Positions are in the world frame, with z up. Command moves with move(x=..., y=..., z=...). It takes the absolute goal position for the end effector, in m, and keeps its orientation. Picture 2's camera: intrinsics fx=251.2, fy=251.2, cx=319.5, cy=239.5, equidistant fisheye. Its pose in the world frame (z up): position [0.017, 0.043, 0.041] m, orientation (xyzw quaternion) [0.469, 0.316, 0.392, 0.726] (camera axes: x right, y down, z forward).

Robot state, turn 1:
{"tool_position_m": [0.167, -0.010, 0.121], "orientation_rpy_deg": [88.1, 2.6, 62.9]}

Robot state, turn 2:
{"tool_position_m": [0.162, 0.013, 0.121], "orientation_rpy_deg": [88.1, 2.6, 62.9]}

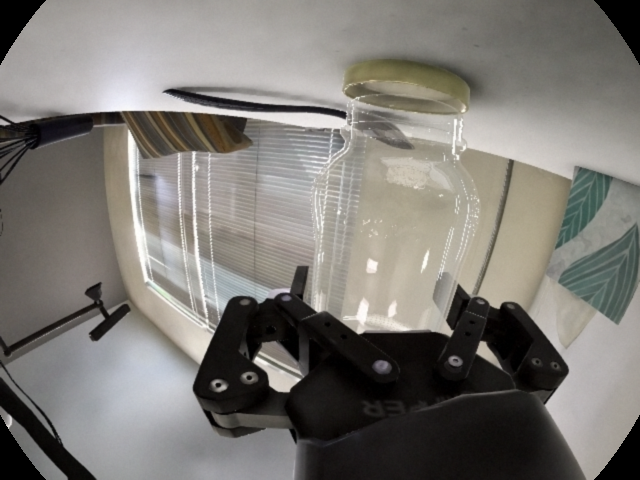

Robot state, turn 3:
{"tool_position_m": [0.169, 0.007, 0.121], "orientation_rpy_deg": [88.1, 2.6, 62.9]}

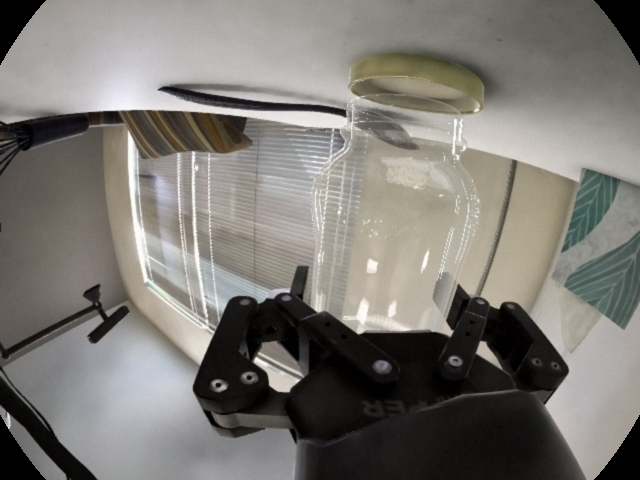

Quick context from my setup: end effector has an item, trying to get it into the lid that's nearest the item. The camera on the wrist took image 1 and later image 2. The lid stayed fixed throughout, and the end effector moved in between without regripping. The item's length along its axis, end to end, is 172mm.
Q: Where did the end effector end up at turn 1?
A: [0.167, -0.010, 0.121]
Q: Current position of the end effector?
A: [0.169, 0.007, 0.121]
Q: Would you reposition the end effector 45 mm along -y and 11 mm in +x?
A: move(x=0.180, y=-0.038, z=0.121)
